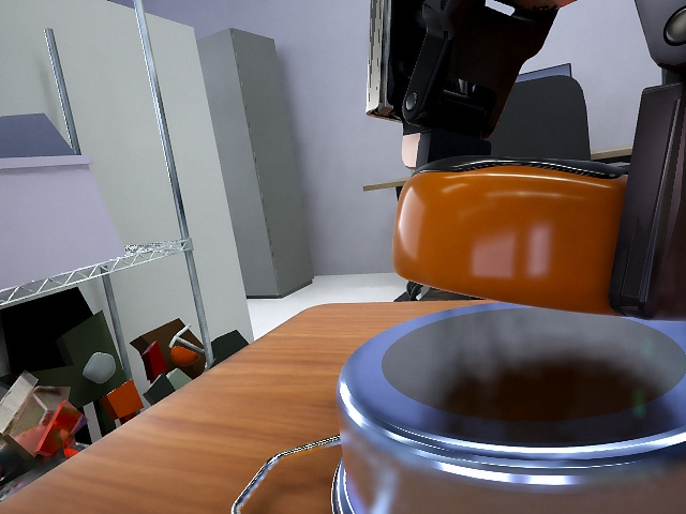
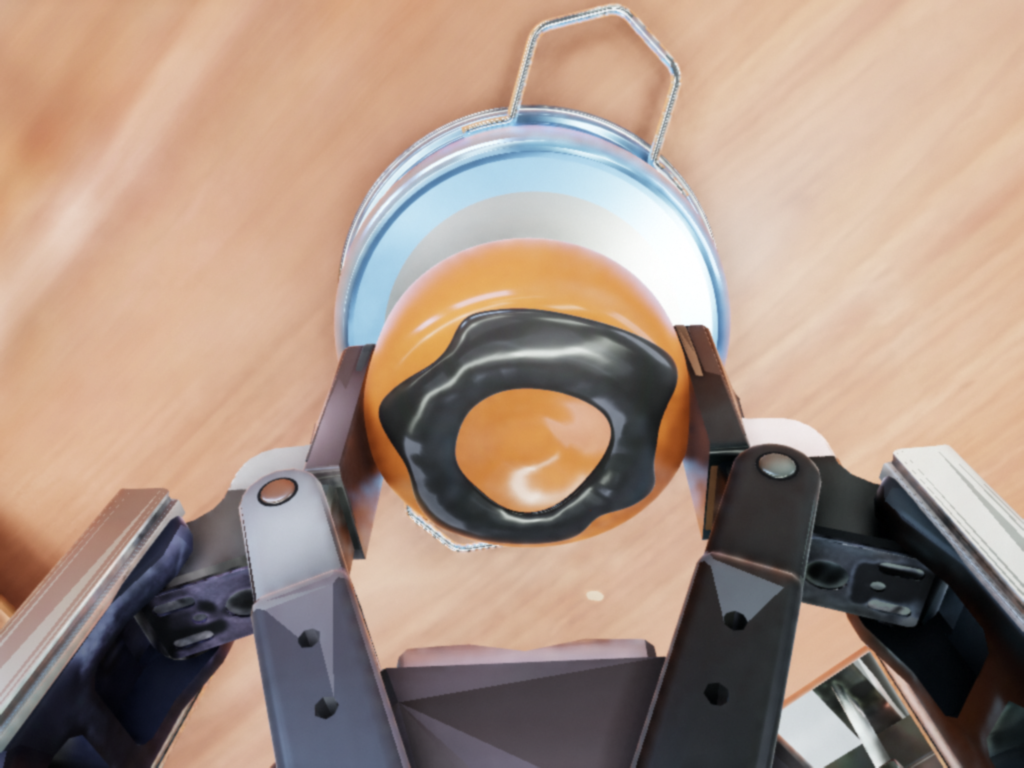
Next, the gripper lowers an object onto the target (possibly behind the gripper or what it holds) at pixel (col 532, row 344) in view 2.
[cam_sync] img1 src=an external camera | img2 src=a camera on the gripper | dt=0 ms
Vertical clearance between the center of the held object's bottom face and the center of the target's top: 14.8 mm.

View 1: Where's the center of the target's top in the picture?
(519, 349)
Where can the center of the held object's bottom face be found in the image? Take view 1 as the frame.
(518, 290)
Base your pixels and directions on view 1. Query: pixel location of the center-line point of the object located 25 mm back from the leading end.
(534, 181)
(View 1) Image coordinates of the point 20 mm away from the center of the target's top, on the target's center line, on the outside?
(511, 268)
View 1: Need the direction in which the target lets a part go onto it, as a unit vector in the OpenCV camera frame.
[0.15, 0.97, 0.17]
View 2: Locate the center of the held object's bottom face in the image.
(527, 367)
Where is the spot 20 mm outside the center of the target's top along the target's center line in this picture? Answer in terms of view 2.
(535, 374)
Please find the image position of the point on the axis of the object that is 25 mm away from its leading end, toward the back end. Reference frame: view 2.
(528, 449)
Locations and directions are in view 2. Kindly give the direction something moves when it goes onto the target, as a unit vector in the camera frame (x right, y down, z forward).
[0.00, -0.34, 0.94]
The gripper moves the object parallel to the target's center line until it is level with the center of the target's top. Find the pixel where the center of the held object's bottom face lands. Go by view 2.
(526, 345)
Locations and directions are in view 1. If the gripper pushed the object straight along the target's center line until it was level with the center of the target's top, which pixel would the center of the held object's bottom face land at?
(524, 351)
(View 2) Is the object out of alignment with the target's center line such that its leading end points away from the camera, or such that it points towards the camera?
Towards
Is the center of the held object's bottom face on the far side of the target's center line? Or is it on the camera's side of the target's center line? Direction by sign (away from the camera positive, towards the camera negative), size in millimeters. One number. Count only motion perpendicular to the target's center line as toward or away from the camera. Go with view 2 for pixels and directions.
0.2
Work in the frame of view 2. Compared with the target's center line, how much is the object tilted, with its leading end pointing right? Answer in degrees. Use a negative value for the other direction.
2
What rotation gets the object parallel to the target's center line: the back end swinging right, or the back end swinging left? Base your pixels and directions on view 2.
Right
